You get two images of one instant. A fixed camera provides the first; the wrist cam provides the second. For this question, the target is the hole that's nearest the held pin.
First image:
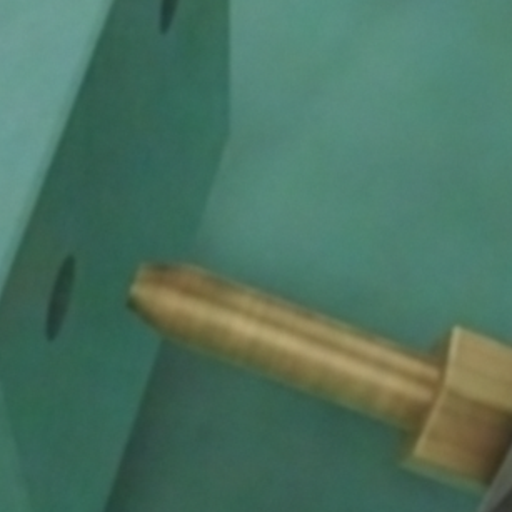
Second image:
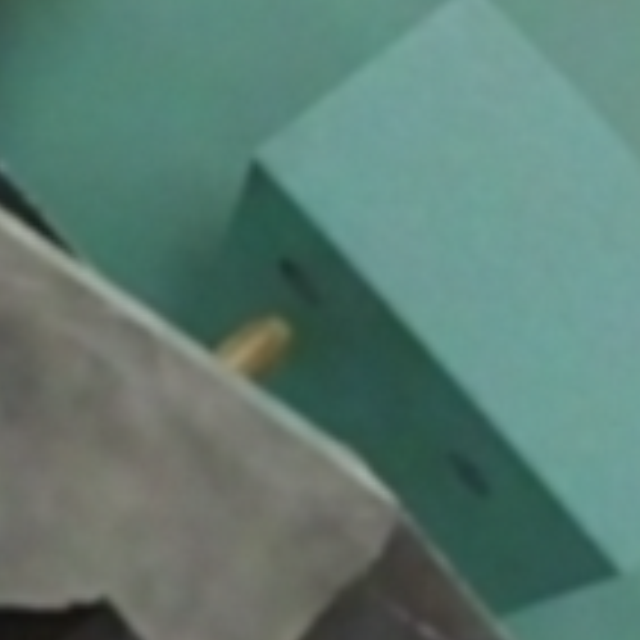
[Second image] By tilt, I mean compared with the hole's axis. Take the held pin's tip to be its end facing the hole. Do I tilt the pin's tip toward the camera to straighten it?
No.

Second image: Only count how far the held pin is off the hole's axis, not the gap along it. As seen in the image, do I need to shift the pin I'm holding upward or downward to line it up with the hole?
upward
